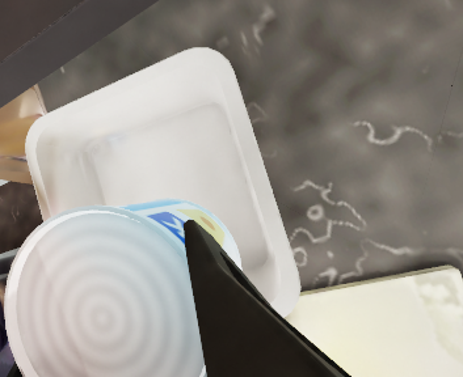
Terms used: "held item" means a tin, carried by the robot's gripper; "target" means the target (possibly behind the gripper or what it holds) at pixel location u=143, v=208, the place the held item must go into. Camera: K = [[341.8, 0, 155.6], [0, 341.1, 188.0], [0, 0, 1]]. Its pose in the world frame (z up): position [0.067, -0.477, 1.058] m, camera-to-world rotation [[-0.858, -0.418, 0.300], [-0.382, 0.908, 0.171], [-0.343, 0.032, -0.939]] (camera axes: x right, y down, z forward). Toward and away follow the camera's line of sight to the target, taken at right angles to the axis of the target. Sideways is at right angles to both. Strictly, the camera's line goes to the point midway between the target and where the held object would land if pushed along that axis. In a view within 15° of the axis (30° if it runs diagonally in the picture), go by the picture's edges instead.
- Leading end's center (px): [171, 266]
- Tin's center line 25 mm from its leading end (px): [155, 278]
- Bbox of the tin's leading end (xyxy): [109, 197, 241, 335]
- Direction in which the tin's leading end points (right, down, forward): [0.33, 0.00, 0.94]
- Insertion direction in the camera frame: [0.34, -0.03, 0.94]
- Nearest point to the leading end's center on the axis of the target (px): [117, 213]
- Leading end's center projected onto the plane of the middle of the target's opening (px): [188, 251]

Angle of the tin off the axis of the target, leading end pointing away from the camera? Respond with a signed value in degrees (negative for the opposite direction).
1

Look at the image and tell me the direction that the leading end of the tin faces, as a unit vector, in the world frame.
[0.00, 0.03, -1.00]

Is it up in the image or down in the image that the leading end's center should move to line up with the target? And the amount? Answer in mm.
38.3 mm up

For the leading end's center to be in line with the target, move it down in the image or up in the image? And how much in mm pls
38.3 mm up

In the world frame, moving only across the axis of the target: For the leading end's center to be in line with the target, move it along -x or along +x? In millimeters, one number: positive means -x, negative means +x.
-39.9

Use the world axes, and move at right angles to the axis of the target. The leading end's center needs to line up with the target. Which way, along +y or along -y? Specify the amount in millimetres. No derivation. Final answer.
12.0 mm -y

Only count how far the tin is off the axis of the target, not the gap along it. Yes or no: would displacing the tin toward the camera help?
No

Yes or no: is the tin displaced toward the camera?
Yes

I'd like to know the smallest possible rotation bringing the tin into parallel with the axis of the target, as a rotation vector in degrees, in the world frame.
[-2, 0, 0]
